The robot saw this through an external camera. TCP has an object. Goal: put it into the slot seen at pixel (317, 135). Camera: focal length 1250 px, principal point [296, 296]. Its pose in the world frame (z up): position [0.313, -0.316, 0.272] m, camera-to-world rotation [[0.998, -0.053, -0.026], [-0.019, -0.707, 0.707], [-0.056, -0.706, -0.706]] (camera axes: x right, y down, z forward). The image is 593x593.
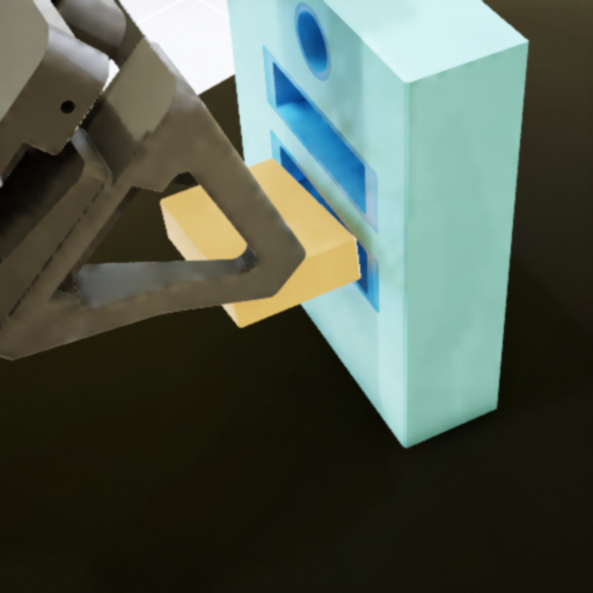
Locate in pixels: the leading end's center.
[315, 215]
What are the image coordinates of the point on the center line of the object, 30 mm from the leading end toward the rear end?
[211, 256]
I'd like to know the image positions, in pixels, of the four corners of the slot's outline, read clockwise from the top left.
[272, 60], [365, 166], [366, 215], [276, 108]
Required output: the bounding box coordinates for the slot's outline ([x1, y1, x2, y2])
[272, 60, 366, 215]
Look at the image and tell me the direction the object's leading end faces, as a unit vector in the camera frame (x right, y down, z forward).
[0.89, -0.36, 0.28]
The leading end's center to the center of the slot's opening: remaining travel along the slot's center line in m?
0.0039 m
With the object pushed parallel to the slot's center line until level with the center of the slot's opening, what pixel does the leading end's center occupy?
[328, 210]
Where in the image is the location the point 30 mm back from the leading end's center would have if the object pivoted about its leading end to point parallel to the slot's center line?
[210, 254]
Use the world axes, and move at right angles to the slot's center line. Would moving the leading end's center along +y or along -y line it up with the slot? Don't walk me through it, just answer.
+y
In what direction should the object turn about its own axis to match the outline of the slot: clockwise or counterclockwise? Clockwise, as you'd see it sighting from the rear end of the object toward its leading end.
Clockwise
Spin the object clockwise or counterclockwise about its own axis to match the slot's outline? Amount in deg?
Clockwise, 9 degrees
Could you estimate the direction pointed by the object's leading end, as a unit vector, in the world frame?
[0.90, 0.44, 0.01]
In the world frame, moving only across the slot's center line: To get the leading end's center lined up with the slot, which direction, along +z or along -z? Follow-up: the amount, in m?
+z, 0.0217 m
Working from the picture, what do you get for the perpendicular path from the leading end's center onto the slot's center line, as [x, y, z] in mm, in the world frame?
[-1.9, 4.0, 21.7]
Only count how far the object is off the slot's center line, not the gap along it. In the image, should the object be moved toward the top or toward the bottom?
Top
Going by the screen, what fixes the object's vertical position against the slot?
Bring it higher
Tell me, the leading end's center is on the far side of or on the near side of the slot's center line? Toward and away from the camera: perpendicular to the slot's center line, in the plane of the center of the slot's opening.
Far side
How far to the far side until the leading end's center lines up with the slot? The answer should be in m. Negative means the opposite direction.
-0.0113
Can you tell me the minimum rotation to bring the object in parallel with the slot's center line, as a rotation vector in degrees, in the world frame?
[0, 0, -1]
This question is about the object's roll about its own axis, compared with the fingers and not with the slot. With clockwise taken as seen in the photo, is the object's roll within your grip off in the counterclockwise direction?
Yes
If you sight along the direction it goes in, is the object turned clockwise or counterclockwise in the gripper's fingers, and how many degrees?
Counterclockwise, 8 degrees
